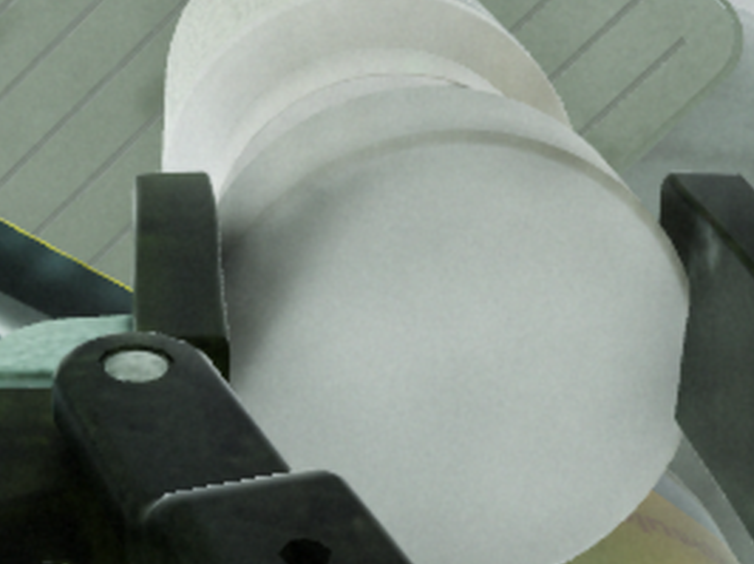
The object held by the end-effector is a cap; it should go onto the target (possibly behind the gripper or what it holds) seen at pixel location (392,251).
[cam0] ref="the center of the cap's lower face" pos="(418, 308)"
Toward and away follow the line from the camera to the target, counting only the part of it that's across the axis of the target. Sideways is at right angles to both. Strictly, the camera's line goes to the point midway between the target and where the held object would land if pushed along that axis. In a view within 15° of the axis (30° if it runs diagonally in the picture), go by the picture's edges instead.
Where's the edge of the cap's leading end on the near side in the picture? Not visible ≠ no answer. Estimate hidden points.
(336, 100)
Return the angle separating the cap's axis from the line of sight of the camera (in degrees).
25
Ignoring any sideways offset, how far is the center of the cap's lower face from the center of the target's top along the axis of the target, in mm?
18.8 mm
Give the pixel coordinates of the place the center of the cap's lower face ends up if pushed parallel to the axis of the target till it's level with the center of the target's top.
(395, 250)
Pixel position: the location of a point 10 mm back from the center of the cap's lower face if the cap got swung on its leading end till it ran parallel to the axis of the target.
(432, 344)
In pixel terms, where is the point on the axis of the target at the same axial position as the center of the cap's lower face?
(414, 309)
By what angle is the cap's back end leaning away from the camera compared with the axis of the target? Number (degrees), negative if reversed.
4
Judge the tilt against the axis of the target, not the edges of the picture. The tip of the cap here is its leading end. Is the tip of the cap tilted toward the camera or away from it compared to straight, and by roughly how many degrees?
Toward the camera, 4°
